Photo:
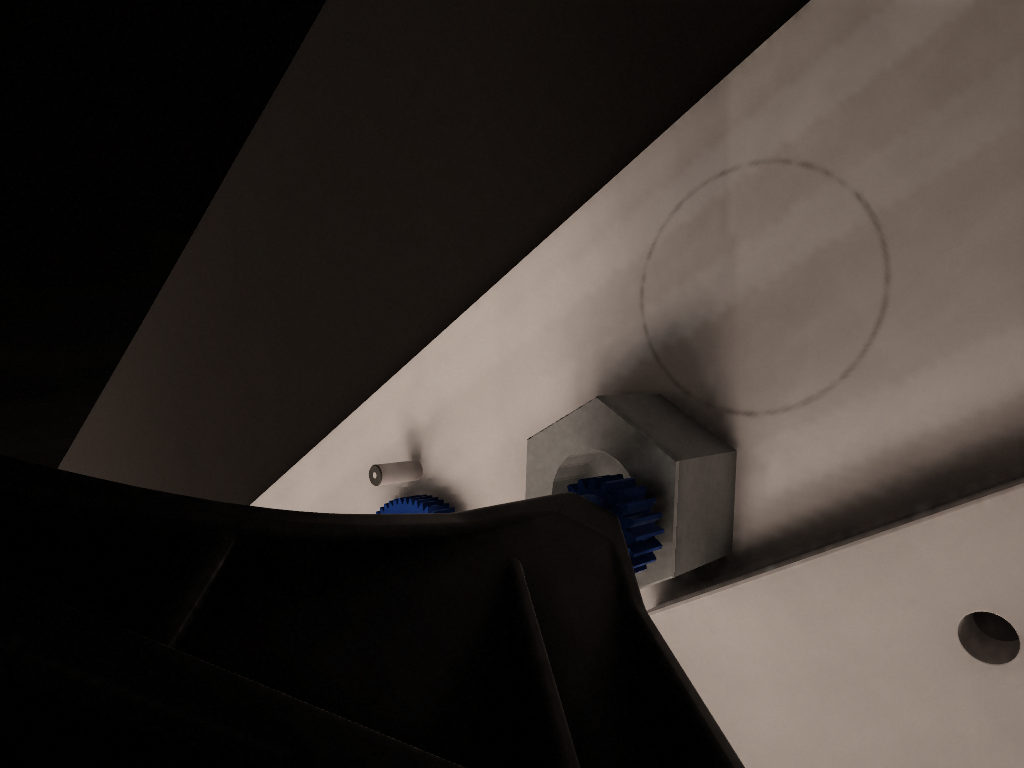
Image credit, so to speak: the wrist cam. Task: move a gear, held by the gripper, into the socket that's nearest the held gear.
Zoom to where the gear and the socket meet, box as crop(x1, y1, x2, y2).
crop(490, 390, 770, 670)
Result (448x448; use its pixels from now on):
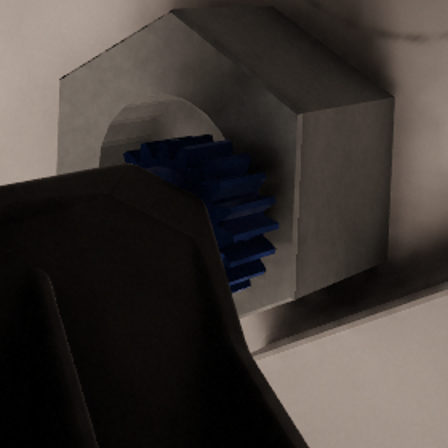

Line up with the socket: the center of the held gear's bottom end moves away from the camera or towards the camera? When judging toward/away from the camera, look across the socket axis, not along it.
Away

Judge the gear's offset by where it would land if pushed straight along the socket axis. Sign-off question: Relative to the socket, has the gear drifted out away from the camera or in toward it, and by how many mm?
In toward the camera, 10 mm

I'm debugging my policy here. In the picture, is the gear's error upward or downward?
Downward

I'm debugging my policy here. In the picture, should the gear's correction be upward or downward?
Upward

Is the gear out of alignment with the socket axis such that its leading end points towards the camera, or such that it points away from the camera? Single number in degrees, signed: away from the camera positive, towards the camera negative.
-0.4

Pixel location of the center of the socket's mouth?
(164, 179)

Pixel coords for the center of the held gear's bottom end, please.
(209, 213)

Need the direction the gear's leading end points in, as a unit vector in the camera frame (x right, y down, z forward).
[0.69, 0.01, 0.72]

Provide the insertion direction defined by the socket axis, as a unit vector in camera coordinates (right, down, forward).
[0.69, 0.00, 0.73]

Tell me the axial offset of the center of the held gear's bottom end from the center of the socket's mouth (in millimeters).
4 mm

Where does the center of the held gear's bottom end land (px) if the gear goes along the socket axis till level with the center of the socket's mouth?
(226, 209)
